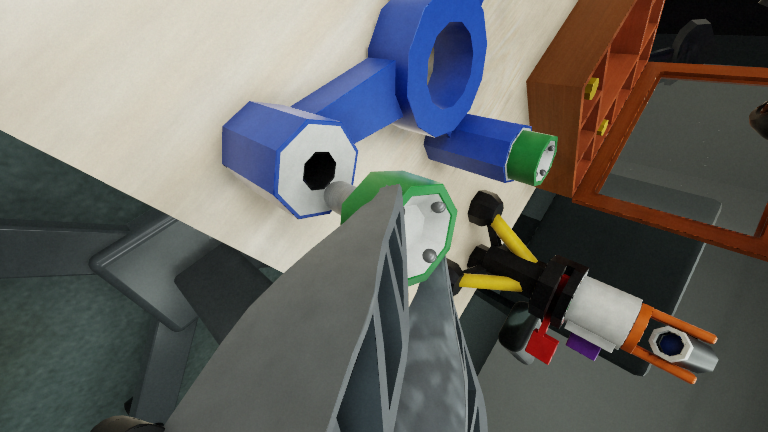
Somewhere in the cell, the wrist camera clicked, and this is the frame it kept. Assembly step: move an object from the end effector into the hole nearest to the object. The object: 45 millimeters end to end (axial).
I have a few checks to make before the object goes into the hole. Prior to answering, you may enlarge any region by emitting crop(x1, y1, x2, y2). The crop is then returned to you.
crop(280, 120, 400, 240)
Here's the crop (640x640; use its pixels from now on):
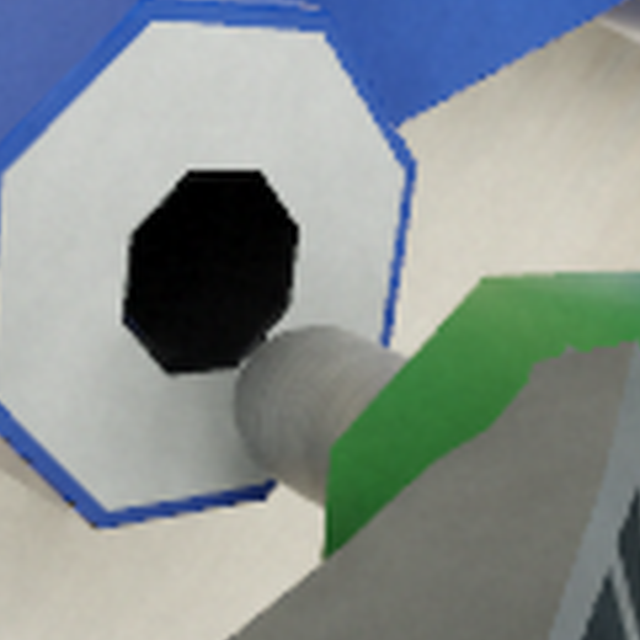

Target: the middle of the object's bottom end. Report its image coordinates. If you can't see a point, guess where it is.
[291, 394]

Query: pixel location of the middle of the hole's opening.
[213, 273]

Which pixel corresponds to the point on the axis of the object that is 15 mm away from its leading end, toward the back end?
[413, 458]

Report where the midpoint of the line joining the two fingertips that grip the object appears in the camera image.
[622, 549]

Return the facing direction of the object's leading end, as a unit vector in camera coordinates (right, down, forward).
[-0.62, -0.32, 0.71]

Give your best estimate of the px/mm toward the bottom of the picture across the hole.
14.7

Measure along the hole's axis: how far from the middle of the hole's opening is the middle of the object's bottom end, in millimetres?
5 mm

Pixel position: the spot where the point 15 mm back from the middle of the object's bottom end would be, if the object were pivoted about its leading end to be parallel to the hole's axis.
[438, 468]

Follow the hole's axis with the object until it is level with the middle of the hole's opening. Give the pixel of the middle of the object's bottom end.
[249, 373]

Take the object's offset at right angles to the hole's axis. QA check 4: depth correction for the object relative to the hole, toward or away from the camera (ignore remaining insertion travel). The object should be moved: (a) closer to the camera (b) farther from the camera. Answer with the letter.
a

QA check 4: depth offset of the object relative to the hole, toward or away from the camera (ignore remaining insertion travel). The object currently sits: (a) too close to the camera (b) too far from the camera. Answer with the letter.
b

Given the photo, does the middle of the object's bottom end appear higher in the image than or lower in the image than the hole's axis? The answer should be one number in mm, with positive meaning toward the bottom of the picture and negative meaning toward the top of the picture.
+5

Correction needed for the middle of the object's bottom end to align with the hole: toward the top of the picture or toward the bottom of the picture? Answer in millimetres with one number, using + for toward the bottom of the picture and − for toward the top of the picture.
-5

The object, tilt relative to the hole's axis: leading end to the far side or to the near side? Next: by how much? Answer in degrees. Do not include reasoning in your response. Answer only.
far side, 9.6°

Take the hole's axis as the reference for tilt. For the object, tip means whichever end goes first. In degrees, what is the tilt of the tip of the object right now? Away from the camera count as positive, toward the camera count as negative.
+9.6°
